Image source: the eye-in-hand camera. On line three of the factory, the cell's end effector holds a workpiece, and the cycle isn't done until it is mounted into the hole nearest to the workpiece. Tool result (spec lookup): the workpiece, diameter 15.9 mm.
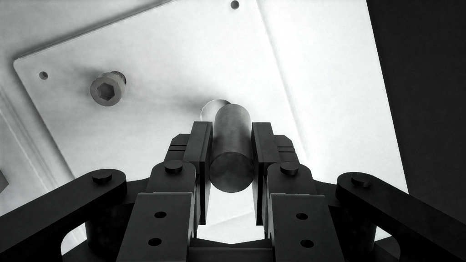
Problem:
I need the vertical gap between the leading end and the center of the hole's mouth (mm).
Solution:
10.4
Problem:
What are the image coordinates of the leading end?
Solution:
(232, 120)
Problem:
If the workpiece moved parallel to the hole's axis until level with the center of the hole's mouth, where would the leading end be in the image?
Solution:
(231, 112)
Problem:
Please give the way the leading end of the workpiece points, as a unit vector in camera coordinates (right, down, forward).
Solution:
[0.01, -0.39, 0.92]
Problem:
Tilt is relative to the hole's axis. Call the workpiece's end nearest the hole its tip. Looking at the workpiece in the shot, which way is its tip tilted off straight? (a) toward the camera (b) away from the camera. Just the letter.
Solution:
a
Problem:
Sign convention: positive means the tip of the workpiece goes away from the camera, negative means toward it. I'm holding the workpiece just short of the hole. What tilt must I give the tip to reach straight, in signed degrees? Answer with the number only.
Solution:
1.8
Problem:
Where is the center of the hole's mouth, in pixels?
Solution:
(218, 116)
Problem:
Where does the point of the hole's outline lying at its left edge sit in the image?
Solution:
(200, 118)
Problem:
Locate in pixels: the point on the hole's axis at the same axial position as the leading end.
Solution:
(219, 124)
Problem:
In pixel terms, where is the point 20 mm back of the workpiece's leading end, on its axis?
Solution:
(232, 138)
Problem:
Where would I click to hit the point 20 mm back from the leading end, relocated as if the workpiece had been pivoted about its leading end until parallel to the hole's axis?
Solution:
(235, 136)
